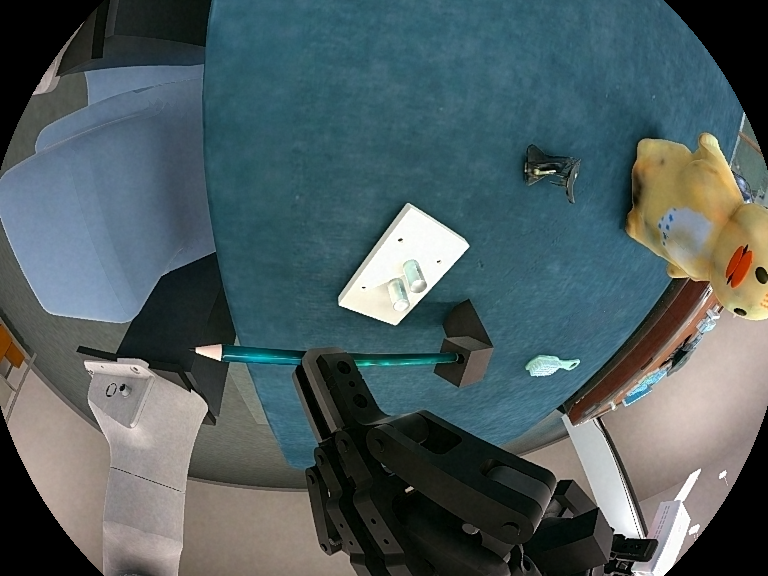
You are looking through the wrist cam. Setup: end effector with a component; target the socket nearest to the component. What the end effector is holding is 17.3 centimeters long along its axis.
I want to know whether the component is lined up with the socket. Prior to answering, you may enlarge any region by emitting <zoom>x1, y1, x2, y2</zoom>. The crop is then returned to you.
<zoom>390, 310, 490, 410</zoom>
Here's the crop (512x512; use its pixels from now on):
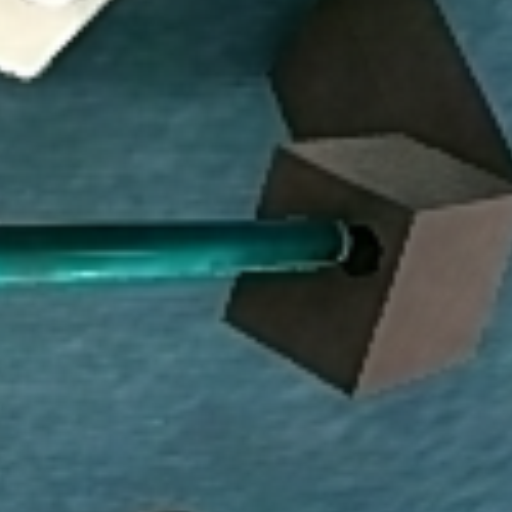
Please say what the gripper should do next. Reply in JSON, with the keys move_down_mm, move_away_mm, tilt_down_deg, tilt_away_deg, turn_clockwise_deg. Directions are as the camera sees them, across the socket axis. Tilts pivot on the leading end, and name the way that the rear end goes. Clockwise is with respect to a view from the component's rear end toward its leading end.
{"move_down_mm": 2.1, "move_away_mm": -2.9, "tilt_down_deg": 4, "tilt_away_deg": 1, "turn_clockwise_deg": 0}
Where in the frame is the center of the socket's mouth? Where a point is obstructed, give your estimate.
[358, 251]
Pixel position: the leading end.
[334, 241]
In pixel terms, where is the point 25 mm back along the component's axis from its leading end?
[229, 246]
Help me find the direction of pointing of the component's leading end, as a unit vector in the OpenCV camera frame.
[0.75, 0.16, 0.64]
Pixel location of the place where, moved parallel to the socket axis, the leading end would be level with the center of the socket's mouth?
[340, 240]
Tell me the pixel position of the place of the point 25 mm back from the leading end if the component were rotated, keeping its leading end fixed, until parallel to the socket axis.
[228, 259]
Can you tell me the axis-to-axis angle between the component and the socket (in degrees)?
4
